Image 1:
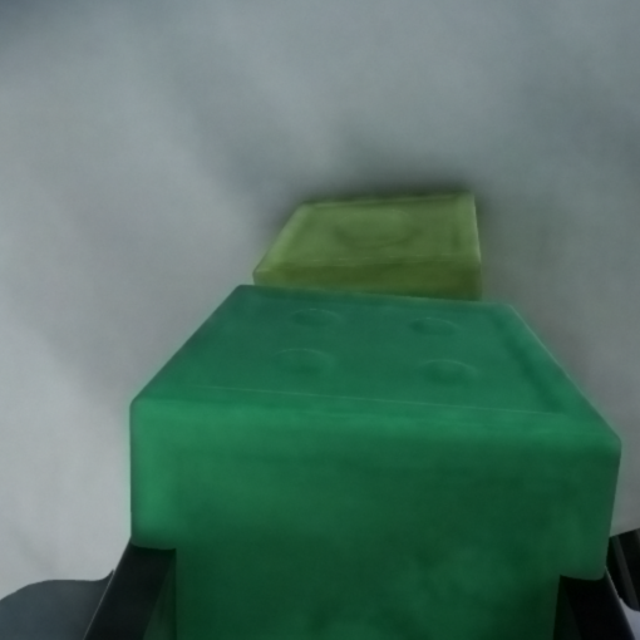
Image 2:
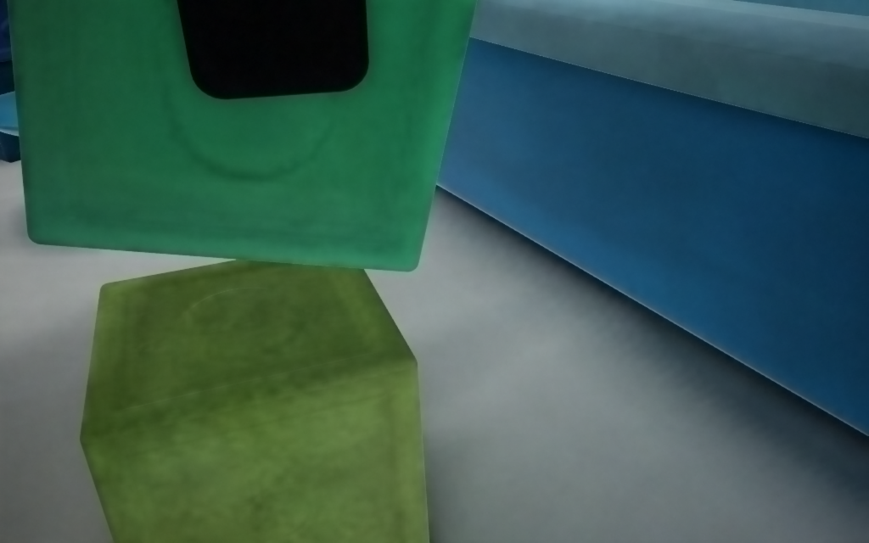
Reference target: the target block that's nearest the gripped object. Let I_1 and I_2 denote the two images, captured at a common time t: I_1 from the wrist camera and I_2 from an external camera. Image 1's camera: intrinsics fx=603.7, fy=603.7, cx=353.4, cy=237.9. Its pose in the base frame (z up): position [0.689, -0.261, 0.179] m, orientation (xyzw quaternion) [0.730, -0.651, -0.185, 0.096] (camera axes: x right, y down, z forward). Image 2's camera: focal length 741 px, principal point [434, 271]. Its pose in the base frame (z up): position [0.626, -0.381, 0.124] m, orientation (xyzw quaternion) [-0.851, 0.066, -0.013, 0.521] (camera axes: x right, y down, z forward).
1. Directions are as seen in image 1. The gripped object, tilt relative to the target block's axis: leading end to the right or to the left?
Left

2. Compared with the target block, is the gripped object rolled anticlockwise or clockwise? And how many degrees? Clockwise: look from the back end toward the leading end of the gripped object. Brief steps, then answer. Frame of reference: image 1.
Across its leading end, its midline runs from [232, 410] to [501, 431]
Matched to the target block, that would run from [233, 431] to [501, 410]
So it's rolled about 10° clockwise
So: Clockwise, 10°

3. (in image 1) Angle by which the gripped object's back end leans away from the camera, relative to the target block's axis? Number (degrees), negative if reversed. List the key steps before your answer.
If it were straight, the gripped object would be seen about 40° from end-on
It's seen about 27° from end-on
Its back end leans 40 - 27 = 13° nearer to the camera, so its leading end points further from the camera
So: -13

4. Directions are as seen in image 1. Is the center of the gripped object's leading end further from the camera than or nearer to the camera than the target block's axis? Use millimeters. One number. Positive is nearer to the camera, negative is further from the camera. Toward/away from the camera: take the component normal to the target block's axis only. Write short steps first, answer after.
Image 1: leading end at [366, 421], target block at [373, 365]
Image 2: leading end at [245, 181], target block at [241, 316]
Let g be the gap along the axis, d the offset away from image 1's camera, and s the offset to the right in image 1
s ≈ 0.8 mm
In image 1 it looks 11.2 mm out along the axis: 0.57 g + 0.82 d = 11.2
In image 2 it looks 22.8 mm out along the axis: 0.88 g + 0.12 d - 0.46 s = 22.8
Solving: g = 27.0 mm, d = -5.1 mm
So: 5.1

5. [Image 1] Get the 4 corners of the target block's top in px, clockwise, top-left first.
[249, 271], [481, 260], [490, 453], [285, 451]

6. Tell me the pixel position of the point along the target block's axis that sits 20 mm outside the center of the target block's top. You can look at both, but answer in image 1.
[363, 417]

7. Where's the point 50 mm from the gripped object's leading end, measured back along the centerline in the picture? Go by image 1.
[361, 614]

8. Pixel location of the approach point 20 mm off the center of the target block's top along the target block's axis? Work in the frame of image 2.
[222, 219]

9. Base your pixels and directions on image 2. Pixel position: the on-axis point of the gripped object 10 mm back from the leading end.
[248, 127]

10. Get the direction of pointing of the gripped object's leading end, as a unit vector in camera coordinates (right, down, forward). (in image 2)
[-0.19, 0.84, 0.51]

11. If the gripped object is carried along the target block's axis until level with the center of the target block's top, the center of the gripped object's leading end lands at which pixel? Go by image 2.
[268, 316]

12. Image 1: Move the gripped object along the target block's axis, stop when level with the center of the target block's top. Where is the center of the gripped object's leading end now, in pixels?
[380, 348]

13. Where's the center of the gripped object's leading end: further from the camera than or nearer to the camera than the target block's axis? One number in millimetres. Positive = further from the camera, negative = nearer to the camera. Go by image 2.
-2.0

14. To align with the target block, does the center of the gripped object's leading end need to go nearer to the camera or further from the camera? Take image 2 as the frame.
Further

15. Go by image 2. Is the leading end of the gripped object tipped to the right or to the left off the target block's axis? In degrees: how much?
Left, 12°
